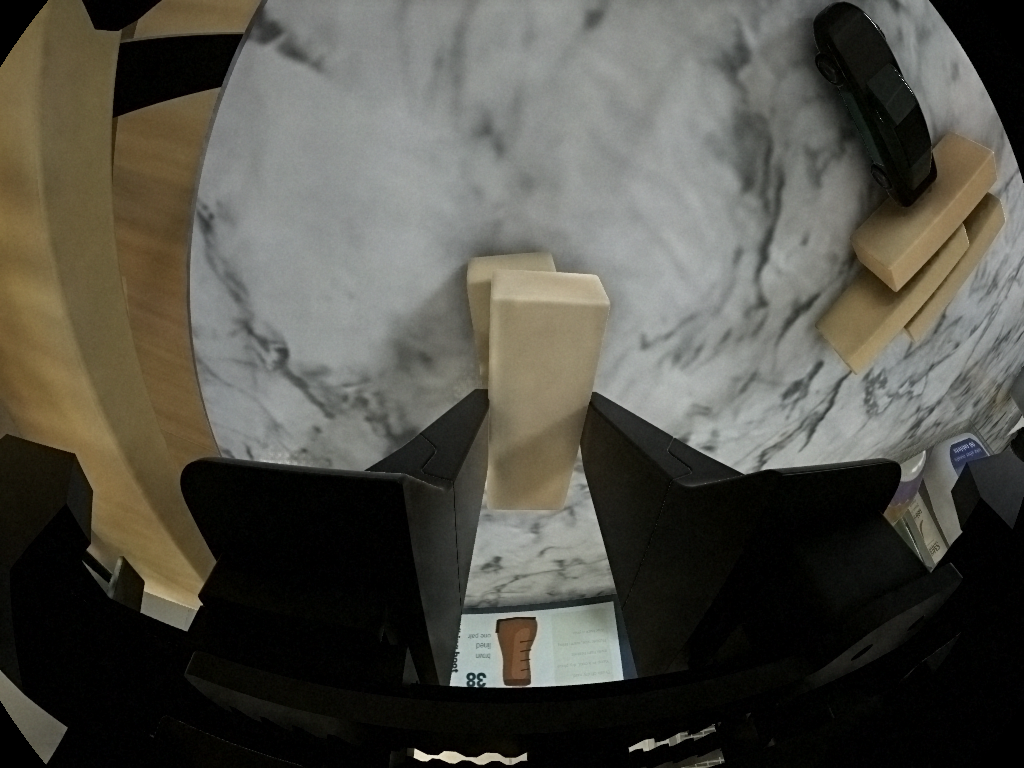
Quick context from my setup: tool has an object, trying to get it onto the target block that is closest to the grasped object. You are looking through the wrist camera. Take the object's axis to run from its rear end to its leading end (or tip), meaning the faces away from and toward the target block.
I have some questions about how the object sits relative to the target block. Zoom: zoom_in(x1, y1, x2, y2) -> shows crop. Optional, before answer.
zoom_in(270, 140, 760, 630)
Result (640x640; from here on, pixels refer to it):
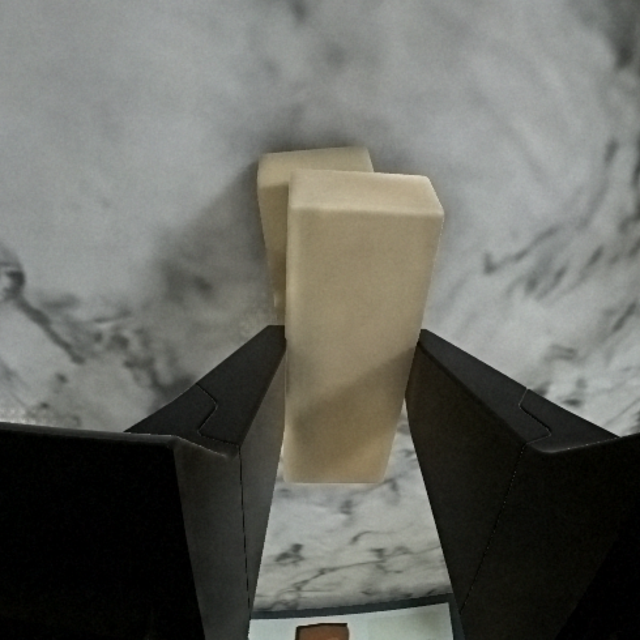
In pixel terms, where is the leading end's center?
(343, 331)
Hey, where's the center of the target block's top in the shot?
(327, 316)
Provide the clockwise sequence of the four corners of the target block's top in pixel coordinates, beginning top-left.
(254, 184), (377, 174), (376, 406), (292, 413)
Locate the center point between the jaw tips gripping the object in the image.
(341, 351)
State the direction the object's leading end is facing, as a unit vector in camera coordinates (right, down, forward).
[-0.02, -0.63, 0.77]
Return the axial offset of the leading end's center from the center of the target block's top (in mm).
12.4 mm
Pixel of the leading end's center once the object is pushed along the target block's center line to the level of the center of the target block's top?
(339, 294)
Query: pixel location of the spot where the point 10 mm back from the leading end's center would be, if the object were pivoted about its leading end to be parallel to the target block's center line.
(347, 365)
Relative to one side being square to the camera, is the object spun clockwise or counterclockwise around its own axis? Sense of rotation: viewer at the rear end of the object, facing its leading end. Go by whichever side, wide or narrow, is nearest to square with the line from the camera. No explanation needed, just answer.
clockwise
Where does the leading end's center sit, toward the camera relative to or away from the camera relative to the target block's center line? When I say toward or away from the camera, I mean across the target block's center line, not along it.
toward
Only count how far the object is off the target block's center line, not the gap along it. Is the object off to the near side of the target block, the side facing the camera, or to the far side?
near
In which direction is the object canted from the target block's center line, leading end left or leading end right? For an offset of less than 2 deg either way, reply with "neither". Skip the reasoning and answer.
neither
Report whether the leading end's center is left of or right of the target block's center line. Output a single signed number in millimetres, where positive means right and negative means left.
3.5
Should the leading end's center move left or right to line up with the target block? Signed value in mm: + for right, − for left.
-3.5
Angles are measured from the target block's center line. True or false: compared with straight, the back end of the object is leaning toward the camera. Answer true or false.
true
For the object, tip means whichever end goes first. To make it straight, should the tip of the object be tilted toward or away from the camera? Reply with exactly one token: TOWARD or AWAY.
TOWARD
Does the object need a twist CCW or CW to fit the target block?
It needs a 7.1° twist CCW.
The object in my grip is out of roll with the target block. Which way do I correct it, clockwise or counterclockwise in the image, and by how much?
Counterclockwise, by 7.1°.
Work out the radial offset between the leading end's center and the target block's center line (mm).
7.5 mm
